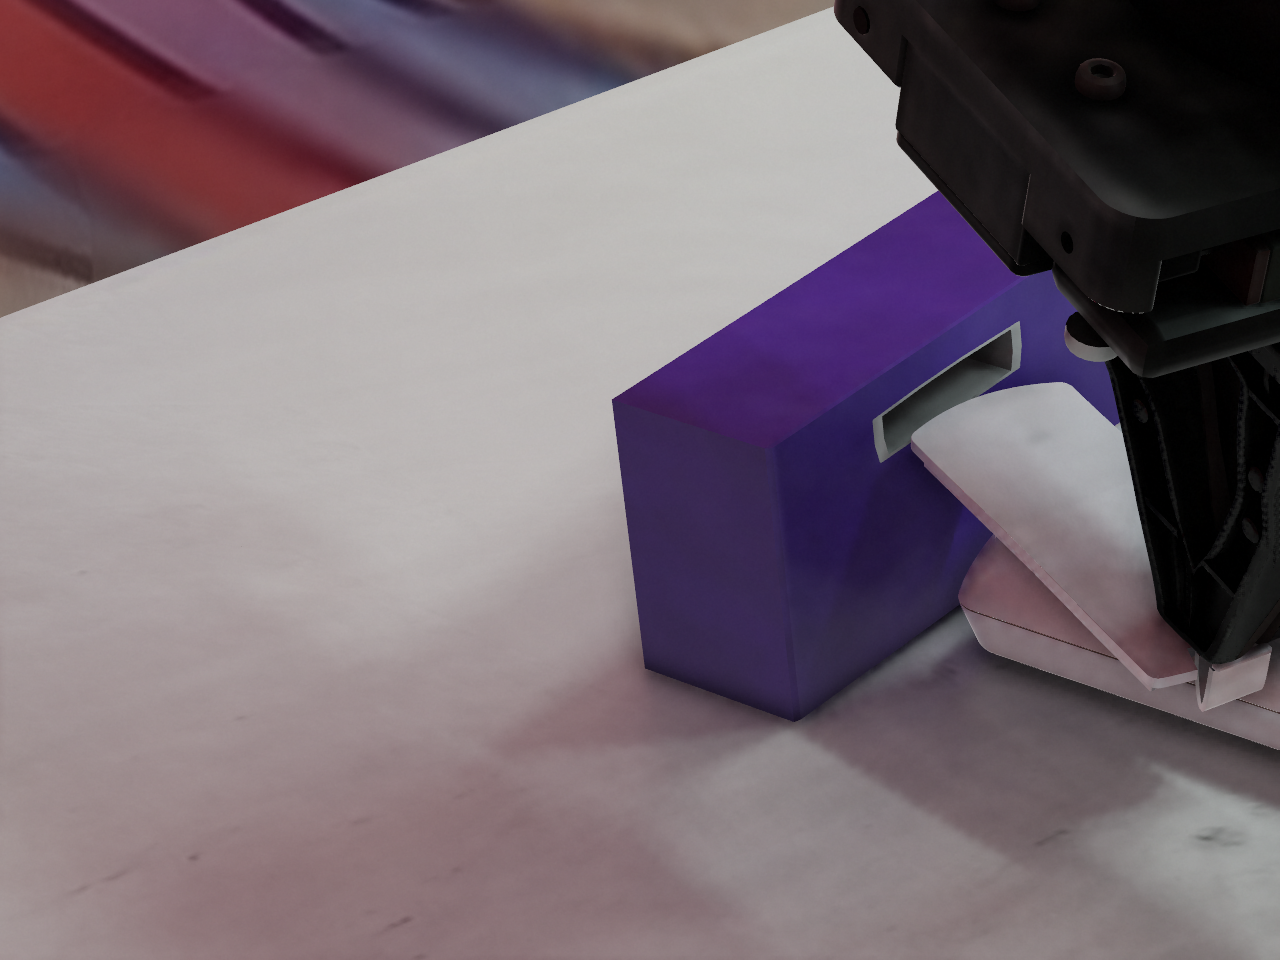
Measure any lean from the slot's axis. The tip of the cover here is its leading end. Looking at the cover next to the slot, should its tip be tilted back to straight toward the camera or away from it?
Its tip should be tilted back toward the camera.
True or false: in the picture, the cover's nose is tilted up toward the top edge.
True
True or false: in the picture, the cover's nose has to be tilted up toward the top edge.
False
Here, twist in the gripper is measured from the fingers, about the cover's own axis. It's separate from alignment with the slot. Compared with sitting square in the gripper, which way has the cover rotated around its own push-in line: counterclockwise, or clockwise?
It has rotated counterclockwise, by 3 degrees.
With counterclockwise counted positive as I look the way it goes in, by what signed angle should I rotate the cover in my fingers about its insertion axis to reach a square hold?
-3°
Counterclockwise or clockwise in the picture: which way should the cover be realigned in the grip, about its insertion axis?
clockwise
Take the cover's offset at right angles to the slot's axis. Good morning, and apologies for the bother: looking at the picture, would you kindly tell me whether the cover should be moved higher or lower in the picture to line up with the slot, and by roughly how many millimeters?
Higher, by 1 mm
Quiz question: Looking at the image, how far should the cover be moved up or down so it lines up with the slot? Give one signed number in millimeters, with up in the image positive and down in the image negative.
+1 mm
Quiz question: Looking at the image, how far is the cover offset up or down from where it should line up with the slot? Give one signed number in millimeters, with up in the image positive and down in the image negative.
-1 mm
